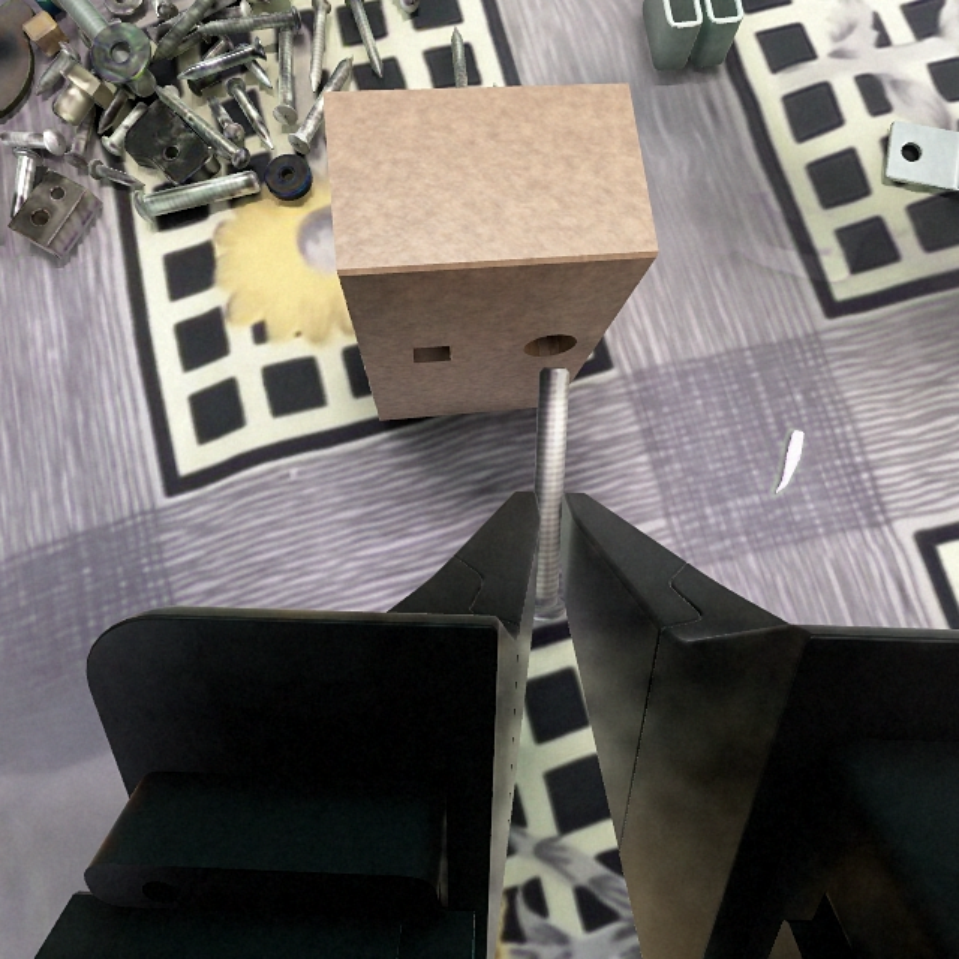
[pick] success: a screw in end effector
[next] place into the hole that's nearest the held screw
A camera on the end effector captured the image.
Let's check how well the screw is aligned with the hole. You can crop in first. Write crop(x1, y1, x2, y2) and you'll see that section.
crop(420, 270, 700, 550)
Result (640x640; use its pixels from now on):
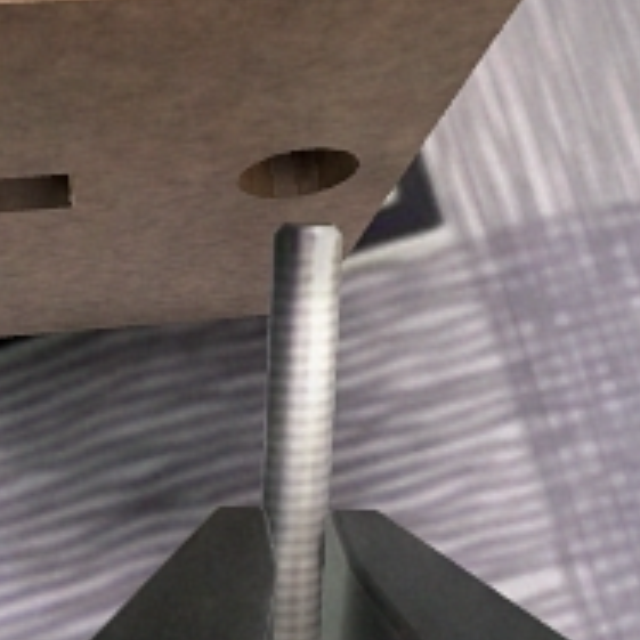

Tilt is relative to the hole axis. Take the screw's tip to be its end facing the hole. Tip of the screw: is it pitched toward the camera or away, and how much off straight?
Toward, 23°

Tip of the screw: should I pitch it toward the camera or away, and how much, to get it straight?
Away, 23°

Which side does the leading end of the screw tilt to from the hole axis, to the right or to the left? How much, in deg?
Right, 11 degrees

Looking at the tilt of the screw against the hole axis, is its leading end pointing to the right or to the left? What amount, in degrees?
Right, 11 degrees

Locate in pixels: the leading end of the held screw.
(308, 224)

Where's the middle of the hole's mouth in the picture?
(298, 174)

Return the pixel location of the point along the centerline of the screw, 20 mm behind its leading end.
(296, 471)

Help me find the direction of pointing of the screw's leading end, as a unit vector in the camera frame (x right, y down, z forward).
[0.02, -0.97, -0.24]

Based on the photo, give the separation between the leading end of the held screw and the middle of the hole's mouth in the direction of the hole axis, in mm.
4.2 mm

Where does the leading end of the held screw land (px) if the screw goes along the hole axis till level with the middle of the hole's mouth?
(301, 174)

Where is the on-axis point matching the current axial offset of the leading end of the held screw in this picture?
(305, 224)

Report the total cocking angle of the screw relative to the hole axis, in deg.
25 degrees
